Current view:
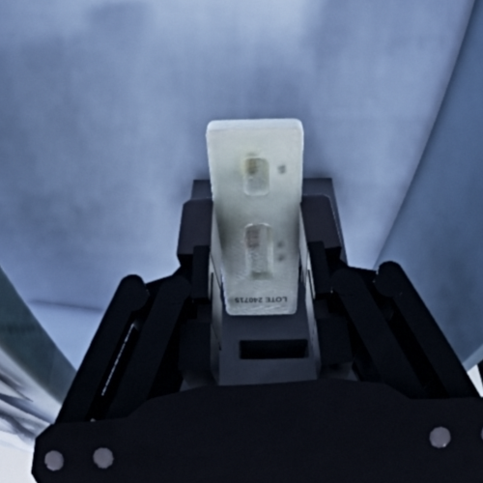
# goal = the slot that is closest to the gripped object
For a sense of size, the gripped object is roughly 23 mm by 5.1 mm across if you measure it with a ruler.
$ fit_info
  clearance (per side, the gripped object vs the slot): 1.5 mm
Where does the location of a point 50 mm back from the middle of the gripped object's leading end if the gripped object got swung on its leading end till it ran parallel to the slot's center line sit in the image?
(260, 210)

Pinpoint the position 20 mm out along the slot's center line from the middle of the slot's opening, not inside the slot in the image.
(275, 326)

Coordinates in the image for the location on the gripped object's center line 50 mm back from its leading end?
(256, 186)

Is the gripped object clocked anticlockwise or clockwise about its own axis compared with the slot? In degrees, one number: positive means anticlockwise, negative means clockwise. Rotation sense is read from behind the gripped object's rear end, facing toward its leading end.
0

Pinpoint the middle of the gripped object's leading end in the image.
(261, 309)

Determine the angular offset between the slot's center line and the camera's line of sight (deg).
23°

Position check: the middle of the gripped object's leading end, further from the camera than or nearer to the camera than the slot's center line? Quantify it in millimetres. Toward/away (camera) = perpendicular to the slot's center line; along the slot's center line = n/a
further, 5.1 mm

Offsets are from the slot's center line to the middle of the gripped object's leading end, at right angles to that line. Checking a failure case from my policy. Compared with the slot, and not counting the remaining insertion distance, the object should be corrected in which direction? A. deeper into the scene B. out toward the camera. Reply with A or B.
B

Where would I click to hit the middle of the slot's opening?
(273, 349)

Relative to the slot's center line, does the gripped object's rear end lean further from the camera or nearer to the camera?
further

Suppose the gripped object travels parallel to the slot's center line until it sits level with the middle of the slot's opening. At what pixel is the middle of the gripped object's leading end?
(261, 337)

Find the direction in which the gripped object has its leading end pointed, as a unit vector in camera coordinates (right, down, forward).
[0.03, 0.86, 0.51]

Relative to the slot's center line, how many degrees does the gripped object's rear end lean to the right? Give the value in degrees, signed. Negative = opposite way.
-1

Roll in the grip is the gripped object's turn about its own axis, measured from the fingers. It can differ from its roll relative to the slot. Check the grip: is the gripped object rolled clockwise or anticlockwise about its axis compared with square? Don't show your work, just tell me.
clockwise

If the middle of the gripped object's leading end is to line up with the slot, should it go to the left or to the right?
right
